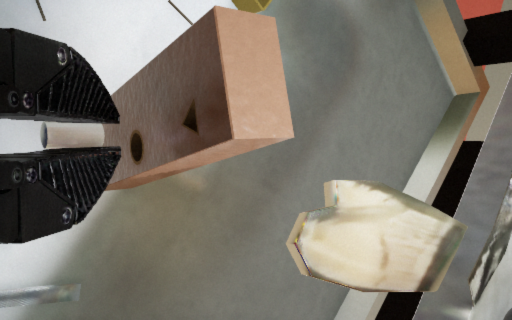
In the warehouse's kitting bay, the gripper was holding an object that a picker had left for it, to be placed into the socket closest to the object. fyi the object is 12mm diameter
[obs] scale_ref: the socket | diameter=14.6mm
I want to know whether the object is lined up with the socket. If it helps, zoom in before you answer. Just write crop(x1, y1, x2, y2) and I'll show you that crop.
crop(10, 60, 160, 210)
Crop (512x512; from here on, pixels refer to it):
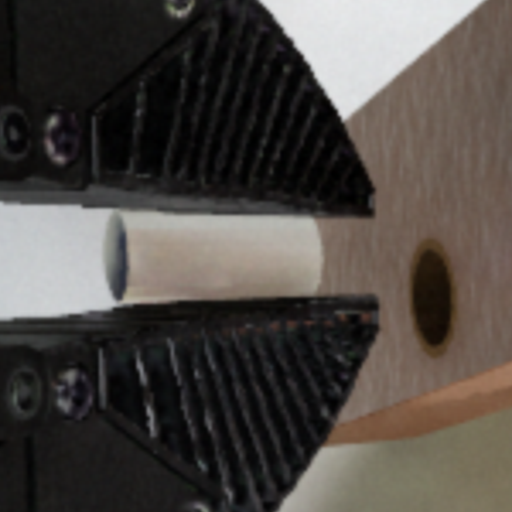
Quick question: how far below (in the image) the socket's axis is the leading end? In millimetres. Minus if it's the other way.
-6.5
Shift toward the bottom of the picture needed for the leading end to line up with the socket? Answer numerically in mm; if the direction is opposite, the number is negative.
+6.5
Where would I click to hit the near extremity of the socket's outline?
(452, 298)
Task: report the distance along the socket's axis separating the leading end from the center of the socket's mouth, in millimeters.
18.3
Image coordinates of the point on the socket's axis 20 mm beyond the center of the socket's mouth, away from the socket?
(294, 303)
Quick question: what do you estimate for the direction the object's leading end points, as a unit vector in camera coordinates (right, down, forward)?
[0.77, -0.04, 0.64]
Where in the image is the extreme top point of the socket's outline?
(429, 248)
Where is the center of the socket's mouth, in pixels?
(431, 298)
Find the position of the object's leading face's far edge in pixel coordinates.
(295, 256)
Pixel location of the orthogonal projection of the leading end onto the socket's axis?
(307, 302)
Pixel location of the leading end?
(310, 256)
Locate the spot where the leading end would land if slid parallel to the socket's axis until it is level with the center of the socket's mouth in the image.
(435, 253)
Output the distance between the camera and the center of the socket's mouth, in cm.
22.1 cm
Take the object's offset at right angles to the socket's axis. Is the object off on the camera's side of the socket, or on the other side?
the camera's side
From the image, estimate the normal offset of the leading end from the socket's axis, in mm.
6.8
